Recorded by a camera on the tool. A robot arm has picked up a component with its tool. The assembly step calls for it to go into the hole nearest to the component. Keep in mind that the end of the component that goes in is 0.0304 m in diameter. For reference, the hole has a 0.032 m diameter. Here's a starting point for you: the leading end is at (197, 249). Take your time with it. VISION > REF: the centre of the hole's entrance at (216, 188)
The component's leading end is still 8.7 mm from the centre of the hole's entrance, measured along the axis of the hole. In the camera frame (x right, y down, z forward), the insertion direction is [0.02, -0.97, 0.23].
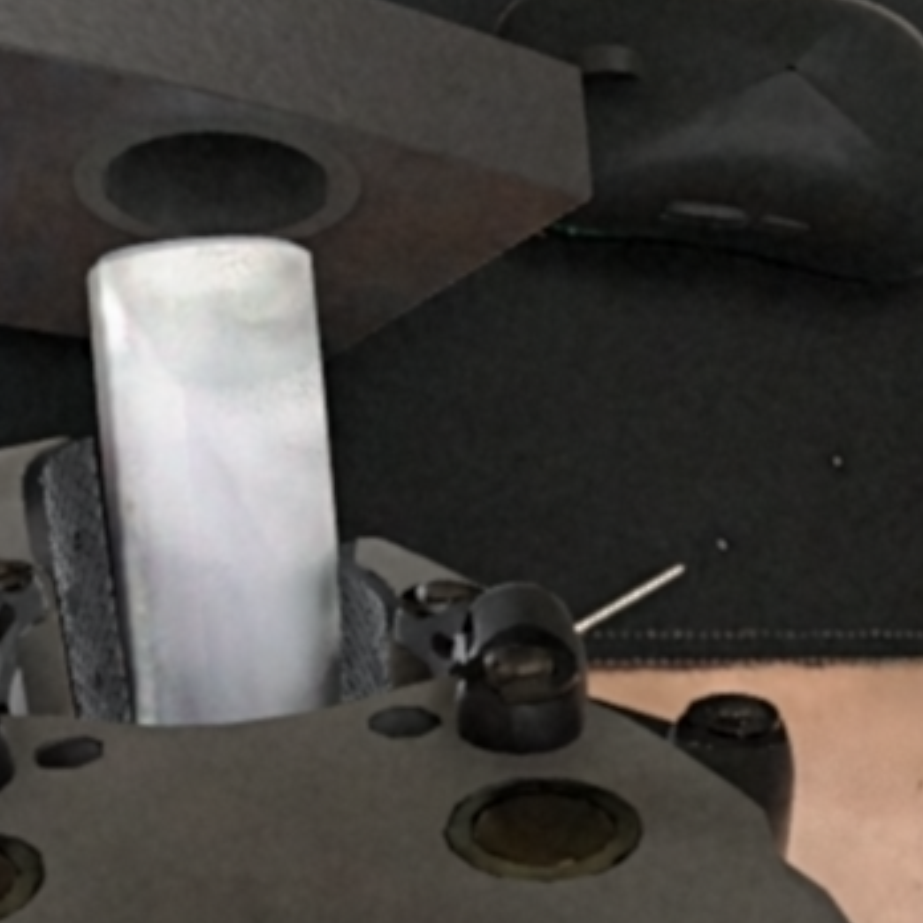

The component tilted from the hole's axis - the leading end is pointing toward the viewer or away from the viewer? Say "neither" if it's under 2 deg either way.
toward

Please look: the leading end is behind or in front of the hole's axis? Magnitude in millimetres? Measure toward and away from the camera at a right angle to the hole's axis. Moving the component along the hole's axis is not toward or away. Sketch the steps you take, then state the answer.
Leading end at (197, 249), hole at (216, 188)
Gap along the axis ≈ 8.7 mm
Pushed straight in, it lands at (199, 193)
Its miss has a component of 6.0 px away from the viewer
Scale that way ≈ 3.23 px/mm
Offset = 6.0 / 3.23 = 1.9 mm
So: behind, 1.9 mm

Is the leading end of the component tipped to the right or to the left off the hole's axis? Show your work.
Leading end at (197, 249)
50 mm back along its center line: (228, 612)
If it were straight, that would be at (183, 612)
The difference has a component of 46.0 px to the right
At about 7.58 px/mm, that's 46.0 / 7.58 = 6.1 mm
Its back end leans asin(6.1 / 50) = 7° that way, so its leading end points to the left
So: left

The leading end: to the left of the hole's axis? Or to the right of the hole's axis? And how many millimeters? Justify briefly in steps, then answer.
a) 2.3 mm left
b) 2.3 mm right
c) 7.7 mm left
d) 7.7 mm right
Leading end at (197, 249), hole at (216, 188)
Gap along the axis ≈ 8.7 mm
Pushed straight in, it lands at (199, 193)
Its miss has a component of 16.6 px to the left
Scale that way ≈ 7.17 px/mm
Offset = 16.6 / 7.17 = 2.3 mm
So: a
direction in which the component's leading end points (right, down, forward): [-0.09, -1.00, -0.02]
